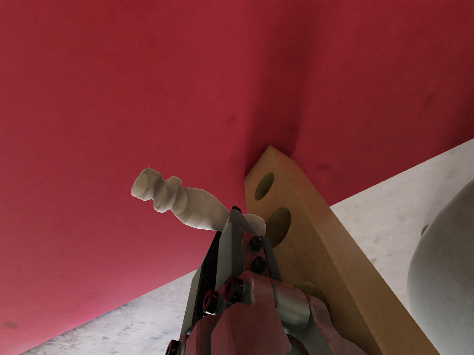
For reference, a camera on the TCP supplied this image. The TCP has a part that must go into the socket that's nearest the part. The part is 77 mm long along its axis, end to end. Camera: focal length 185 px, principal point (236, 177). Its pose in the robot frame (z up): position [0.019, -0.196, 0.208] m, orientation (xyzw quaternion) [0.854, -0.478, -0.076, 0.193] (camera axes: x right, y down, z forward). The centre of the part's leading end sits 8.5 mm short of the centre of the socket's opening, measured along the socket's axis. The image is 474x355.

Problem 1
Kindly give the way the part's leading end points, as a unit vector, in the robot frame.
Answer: [-0.02, -1.00, 0.02]
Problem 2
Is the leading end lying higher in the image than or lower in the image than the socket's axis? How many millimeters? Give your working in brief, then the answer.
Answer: Leading end at (256, 236), socket at (275, 227)
Gap along the axis ≈ 8.5 mm
Pushed straight in, it lands at (267, 241)
Its miss has a component of 16.2 px toward the bottom of the picture
Scale that way ≈ 1.58 px/mm
Offset = 16.2 / 1.58 = 10.3 mm
So: Lower, 10.3 mm
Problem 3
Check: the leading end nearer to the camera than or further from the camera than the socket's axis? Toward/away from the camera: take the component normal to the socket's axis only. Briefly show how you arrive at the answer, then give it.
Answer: Leading end at (256, 236), socket at (275, 227)
Gap along the axis ≈ 8.5 mm
Pushed straight in, it lands at (267, 241)
Its miss has a component of 2.0 px further from the camera
Scale that way ≈ 0.85 px/mm
Offset = 2.0 / 0.85 = 2.4 mm
So: Further
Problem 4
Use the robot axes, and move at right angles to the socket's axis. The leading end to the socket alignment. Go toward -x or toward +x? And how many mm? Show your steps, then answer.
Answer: Move toward the bottom of the picture ≈ -10.3 mm, along [-0.86, 0.00, 0.51]
Move further from the camera ≈ -2.4 mm, along [-0.51, 0.00, -0.86]
x: -10.3 × -0.86 + -2.4 × -0.51 = 10.1 mm
So: +x, 10.1 mm
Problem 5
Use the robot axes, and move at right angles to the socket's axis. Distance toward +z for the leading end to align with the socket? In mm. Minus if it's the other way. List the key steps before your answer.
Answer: Move toward the bottom of the picture ≈ -10.3 mm, along [-0.86, 0.00, 0.51]
Move further from the camera ≈ -2.4 mm, along [-0.51, 0.00, -0.86]
z: -10.3 × 0.51 + -2.4 × -0.86 = -3.2 mm
So: -3.2
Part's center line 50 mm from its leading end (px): (184, 200)
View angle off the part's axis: 62°
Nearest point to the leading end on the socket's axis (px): (264, 221)
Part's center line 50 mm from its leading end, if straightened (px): (183, 201)
